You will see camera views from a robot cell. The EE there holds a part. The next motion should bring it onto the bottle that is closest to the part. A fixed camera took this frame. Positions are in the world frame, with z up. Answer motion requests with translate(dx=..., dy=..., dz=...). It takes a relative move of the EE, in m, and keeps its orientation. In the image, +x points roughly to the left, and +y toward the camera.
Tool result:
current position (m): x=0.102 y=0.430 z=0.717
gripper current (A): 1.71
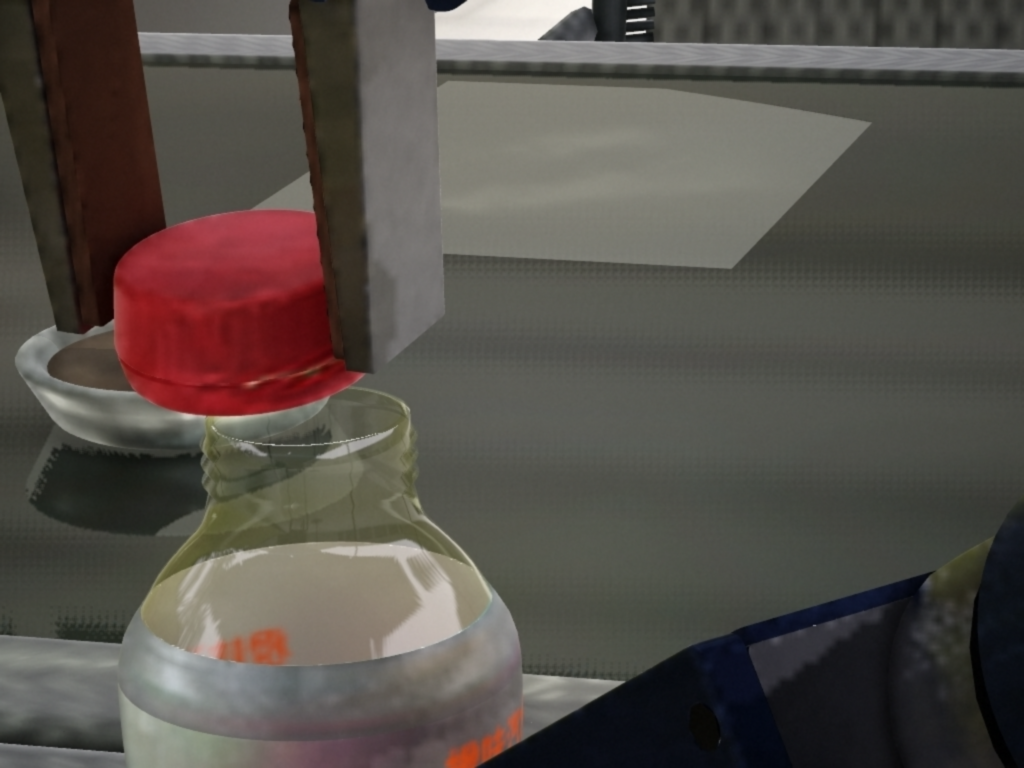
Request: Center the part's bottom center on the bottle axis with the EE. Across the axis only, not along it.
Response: translate(dx=-0.008, dy=0.007, dz=0.000)
